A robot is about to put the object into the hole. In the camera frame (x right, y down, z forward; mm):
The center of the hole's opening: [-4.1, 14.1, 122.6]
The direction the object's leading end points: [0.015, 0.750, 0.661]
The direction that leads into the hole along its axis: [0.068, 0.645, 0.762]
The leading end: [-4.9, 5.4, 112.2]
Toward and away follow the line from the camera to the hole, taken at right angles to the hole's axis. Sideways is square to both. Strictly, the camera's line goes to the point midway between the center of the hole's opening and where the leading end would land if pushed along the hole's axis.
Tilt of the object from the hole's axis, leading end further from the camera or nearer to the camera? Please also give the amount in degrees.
7.8 degrees nearer
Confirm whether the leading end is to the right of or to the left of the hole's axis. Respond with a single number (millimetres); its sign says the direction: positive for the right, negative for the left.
0.0
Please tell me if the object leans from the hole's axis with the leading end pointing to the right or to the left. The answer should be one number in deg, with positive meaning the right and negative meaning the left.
-4.3
